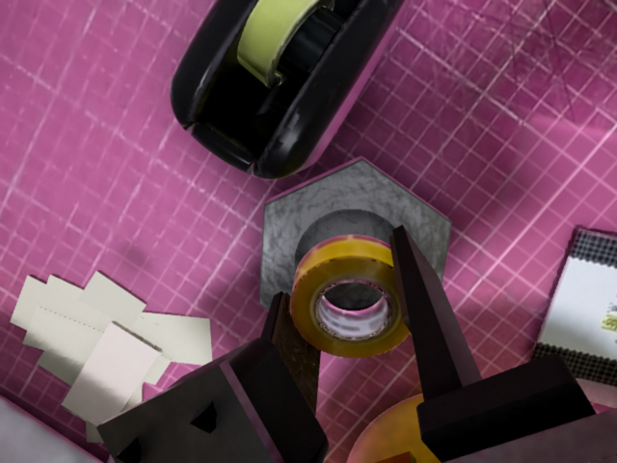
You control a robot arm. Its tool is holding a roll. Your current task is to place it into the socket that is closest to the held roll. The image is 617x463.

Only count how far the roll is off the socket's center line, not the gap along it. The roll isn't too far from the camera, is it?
Yes, it is.

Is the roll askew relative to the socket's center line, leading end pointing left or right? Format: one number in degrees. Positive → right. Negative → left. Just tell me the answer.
1

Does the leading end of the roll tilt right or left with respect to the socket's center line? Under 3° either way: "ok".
ok

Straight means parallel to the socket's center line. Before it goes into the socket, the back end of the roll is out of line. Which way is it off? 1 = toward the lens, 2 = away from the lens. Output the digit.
2

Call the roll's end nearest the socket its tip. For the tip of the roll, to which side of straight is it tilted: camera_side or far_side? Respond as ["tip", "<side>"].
["tip", "camera_side"]

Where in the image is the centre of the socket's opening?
(351, 265)

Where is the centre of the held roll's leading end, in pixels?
(352, 285)

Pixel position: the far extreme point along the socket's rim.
(353, 317)

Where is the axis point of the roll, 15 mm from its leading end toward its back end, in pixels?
(352, 310)

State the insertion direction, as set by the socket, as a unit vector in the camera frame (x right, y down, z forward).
[0.08, -0.24, 0.97]

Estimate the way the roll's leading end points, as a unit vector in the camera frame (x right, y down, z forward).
[0.09, -0.47, 0.88]

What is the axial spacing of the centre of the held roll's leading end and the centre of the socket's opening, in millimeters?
13.7 mm

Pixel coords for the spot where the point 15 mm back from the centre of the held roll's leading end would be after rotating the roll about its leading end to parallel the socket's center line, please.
(353, 301)

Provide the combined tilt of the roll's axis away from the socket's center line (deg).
14°
